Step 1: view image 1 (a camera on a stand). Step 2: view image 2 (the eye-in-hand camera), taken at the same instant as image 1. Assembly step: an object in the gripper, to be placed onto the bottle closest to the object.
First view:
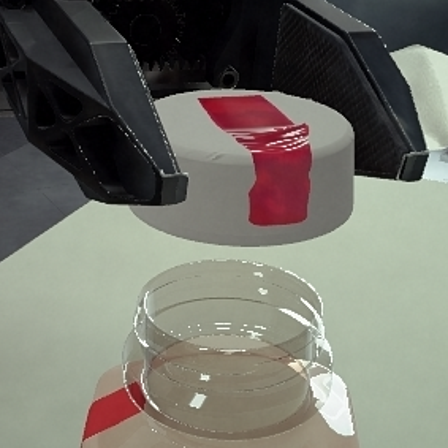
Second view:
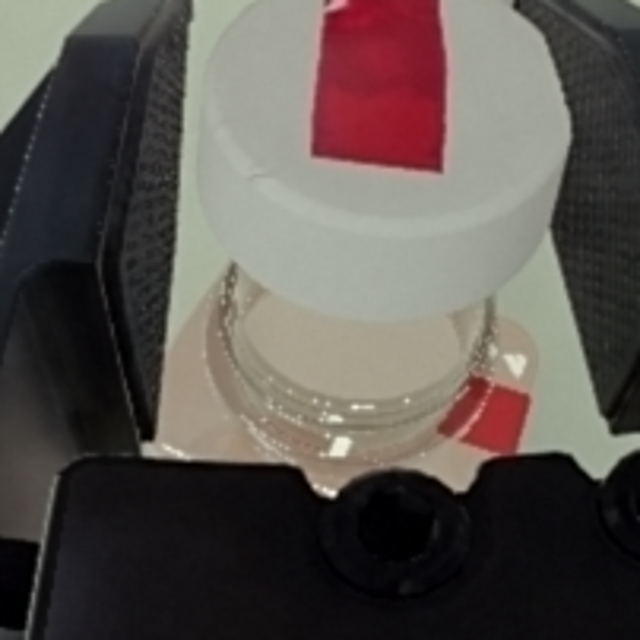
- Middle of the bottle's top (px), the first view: x=230, y=300
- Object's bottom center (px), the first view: x=239, y=197
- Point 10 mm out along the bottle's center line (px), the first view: x=232, y=253
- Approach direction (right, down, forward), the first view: [-0.04, 0.91, 0.42]
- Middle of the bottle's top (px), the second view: x=361, y=286
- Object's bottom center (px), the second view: x=378, y=169
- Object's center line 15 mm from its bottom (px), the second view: x=392, y=74
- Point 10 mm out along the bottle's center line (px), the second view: x=368, y=242
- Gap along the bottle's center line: 22.0 mm
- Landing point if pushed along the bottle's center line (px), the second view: x=361, y=276
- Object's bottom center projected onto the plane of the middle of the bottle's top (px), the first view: x=233, y=304
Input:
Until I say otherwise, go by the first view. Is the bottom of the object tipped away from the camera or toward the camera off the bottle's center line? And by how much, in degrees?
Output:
0°
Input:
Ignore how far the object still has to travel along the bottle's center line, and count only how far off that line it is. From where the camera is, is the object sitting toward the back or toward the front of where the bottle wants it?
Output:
front
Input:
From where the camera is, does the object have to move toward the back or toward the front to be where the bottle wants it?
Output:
back
